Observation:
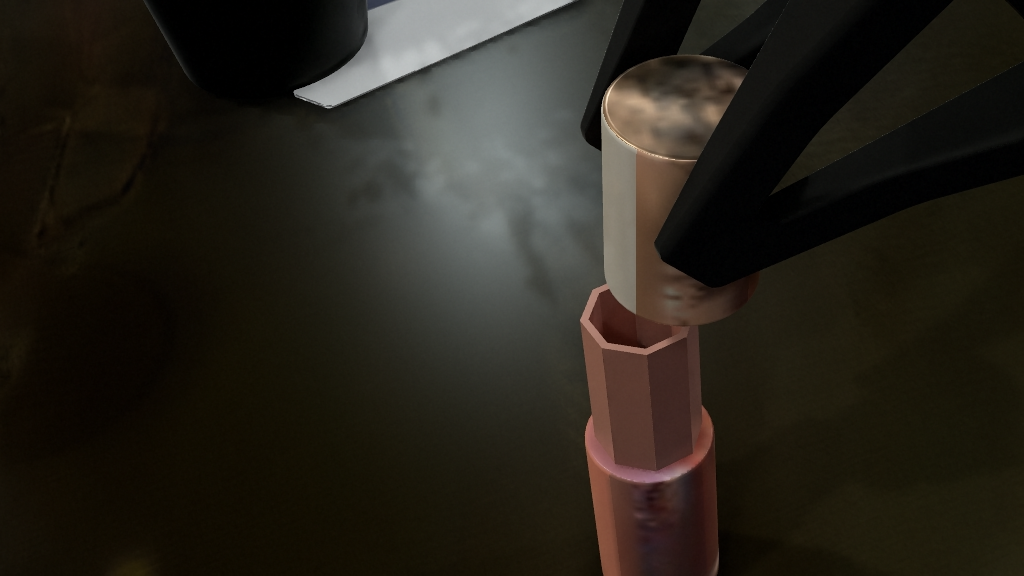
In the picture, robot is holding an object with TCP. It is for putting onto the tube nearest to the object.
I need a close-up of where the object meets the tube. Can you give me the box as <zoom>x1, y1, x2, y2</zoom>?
<zoom>490, 0, 910, 420</zoom>
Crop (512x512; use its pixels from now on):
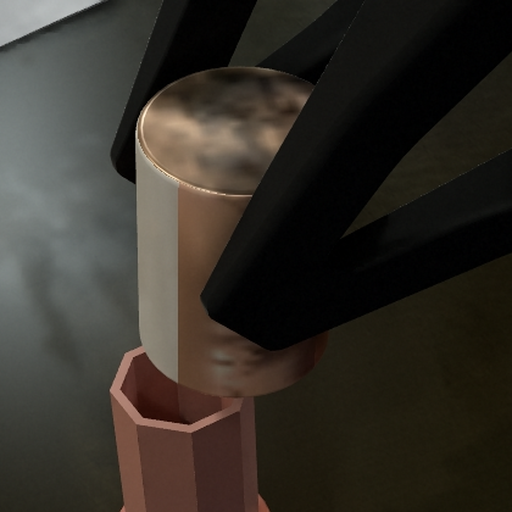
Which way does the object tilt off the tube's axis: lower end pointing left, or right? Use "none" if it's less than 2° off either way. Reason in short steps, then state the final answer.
Lower end at (233, 331)
30 mm back along its center line: (239, 162)
If it were straight, that would be at (223, 158)
The difference has a component of 15.4 px right
At about 8.01 px/mm, that's 15.4 / 8.01 = 1.9 mm
Its tail end leans asin(1.9 / 30) = 4° that way, so its lower end points left
Final answer: left
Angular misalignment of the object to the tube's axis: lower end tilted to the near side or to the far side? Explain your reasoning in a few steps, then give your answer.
If it were straight, the object would be seen about 47° from end-on
It's seen about 45° from end-on
Its tail end leans 47 - 45 = 2° to the near side, so its lower end points to the far side
Final answer: far side
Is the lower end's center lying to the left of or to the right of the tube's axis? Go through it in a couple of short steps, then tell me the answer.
Lower end at (233, 331), tube at (180, 381)
Gap along the axis ≈ 12.9 mm
Pushed straight on, it lands at (237, 396)
Its miss has a component of 55.1 px right
Scale that way ≈ 6.96 px/mm
Offset = 55.1 / 6.96 = 7.9 mm
Final answer: right
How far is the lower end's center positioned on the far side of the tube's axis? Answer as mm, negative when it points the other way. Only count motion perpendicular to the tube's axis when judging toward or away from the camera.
-4.0
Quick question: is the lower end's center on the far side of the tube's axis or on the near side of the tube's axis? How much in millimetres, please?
near side, 4.0 mm
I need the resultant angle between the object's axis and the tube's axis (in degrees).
4°
